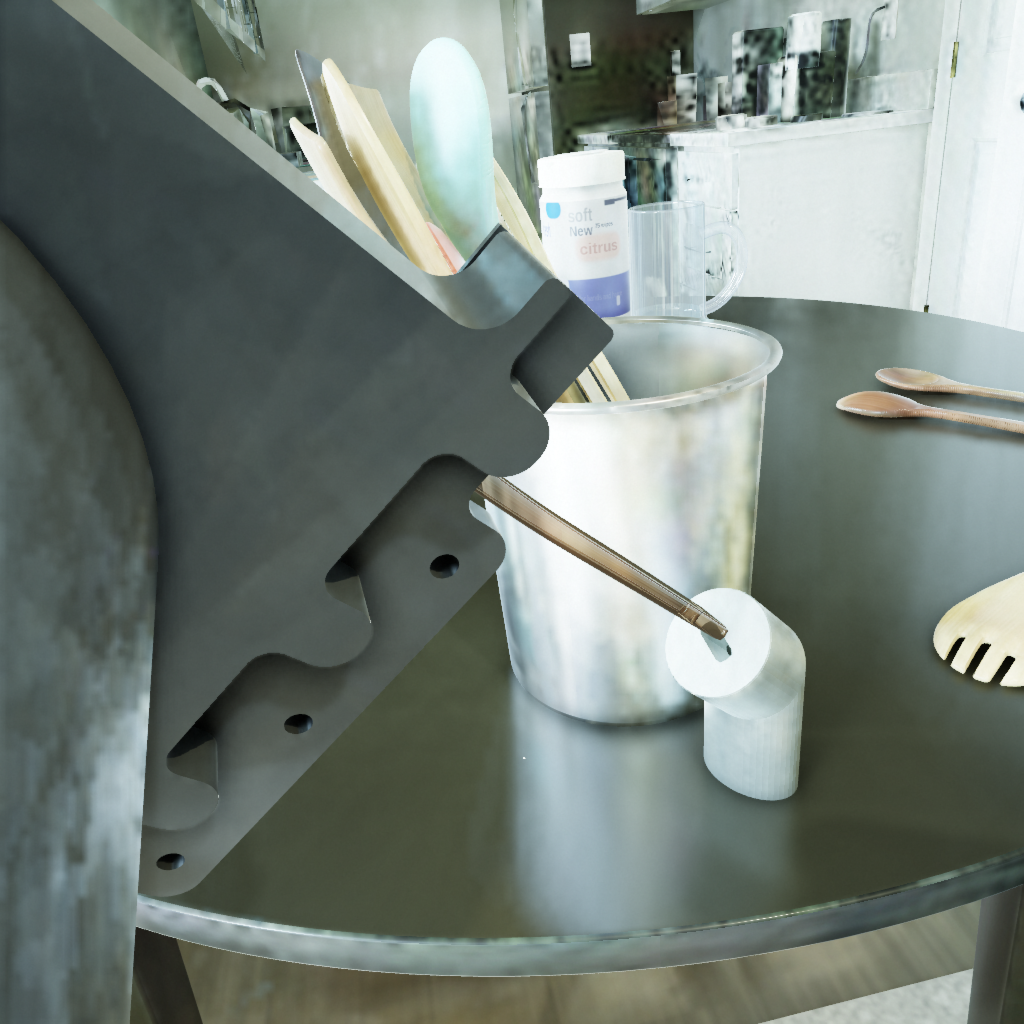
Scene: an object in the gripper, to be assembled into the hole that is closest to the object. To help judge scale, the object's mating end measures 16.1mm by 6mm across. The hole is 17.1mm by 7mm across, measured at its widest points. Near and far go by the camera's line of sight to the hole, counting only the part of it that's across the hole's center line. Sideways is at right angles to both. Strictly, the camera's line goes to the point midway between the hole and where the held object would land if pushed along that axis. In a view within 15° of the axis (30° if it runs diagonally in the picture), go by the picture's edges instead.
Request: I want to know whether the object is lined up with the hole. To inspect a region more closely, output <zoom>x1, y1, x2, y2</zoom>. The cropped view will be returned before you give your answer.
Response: <zoom>610, 540, 740, 670</zoom>
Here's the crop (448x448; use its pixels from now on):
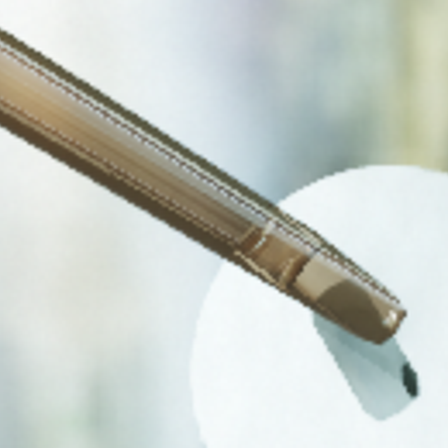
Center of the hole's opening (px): (364, 349)
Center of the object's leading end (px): (347, 290)
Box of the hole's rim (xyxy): [311, 281, 419, 419]
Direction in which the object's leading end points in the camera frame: [0.55, 0.33, 0.77]
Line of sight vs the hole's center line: 31 degrees
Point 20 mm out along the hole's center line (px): (278, 290)
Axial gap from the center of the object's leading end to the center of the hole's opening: 2 mm
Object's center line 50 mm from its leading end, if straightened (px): (115, 128)
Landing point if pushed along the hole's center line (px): (357, 297)
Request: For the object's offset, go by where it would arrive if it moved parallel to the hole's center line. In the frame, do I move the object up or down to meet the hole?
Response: down
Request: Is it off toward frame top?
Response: Yes
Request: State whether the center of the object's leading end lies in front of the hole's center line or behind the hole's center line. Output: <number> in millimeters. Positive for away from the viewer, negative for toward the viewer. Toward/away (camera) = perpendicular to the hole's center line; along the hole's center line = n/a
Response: 4
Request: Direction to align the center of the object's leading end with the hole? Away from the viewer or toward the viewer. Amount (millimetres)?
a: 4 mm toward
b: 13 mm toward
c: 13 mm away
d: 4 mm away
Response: a
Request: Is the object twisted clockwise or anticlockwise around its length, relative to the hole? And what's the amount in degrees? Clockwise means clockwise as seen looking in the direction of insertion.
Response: Anticlockwise, 17 degrees
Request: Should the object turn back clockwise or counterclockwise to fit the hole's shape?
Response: clockwise
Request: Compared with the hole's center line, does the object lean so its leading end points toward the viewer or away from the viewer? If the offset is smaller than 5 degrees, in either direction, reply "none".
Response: Away
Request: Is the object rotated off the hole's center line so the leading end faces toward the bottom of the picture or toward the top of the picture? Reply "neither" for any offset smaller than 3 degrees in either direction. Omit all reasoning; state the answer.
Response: neither
